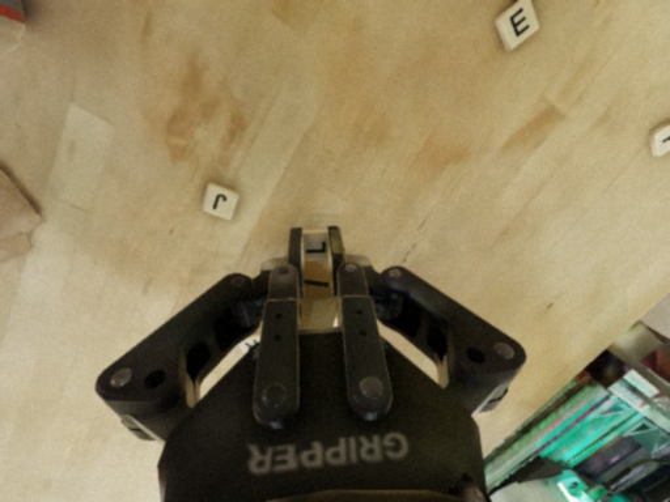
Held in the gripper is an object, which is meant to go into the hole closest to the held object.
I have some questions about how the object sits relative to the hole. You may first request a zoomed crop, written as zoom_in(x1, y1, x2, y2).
zoom_in(250, 200, 390, 340)
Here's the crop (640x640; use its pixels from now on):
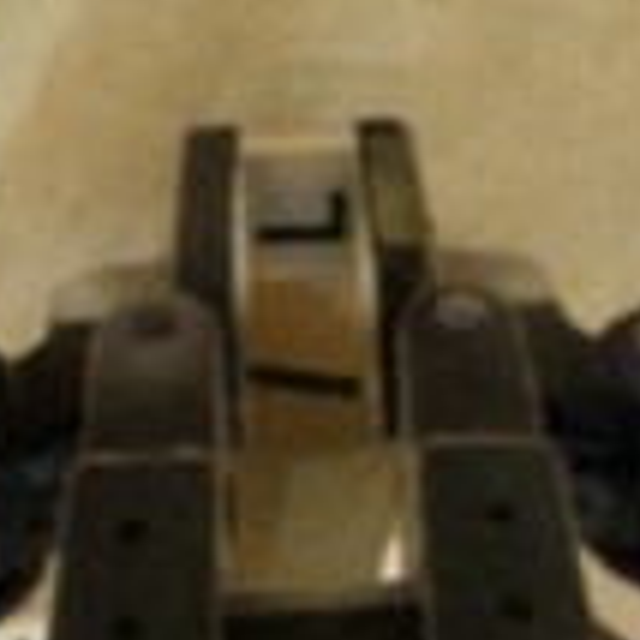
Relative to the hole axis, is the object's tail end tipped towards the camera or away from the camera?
towards
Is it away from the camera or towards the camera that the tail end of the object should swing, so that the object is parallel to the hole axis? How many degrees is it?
8° away
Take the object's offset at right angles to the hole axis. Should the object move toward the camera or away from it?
toward
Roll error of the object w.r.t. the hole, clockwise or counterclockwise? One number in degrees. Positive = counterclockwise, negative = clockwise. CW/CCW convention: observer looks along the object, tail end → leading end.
-2
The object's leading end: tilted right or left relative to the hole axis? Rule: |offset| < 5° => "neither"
right
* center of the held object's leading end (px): (305, 272)
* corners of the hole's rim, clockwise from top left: (212, 357), (362, 379), (365, 401), (211, 378)
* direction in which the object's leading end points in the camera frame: [0.00, 0.87, 0.49]
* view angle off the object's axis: 59°
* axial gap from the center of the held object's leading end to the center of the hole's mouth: 12.9 mm
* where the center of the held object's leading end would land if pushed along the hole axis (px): (286, 357)
